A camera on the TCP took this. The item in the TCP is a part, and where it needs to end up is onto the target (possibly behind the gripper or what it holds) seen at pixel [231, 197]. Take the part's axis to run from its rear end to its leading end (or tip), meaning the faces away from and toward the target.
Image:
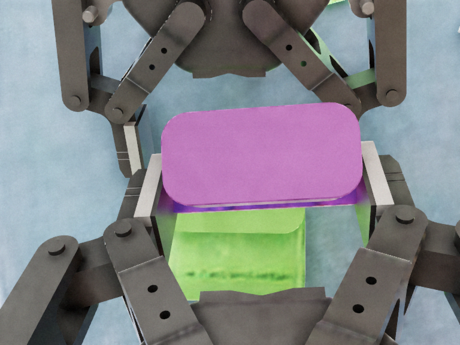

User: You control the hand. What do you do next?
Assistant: Turn the part 4 degrees clockwise, as seen from its rear end. Shift the part 13.5 mm to the left and 10.6 mm toward the bottom of the picture. Then push it straight on.

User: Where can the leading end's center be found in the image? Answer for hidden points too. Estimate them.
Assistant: (263, 167)

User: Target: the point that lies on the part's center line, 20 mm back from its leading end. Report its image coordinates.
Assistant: (261, 162)

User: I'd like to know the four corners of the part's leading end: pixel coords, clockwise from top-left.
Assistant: (178, 131), (345, 121), (351, 205), (181, 213)

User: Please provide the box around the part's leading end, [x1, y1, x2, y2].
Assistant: [178, 121, 351, 213]

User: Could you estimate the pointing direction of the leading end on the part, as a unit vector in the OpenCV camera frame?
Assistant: [0.09, 0.09, 0.99]

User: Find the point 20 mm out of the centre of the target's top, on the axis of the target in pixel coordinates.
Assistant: (227, 195)

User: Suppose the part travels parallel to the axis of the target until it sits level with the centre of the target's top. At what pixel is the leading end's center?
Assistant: (264, 172)

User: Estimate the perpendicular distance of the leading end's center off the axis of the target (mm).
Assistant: 17.2 mm
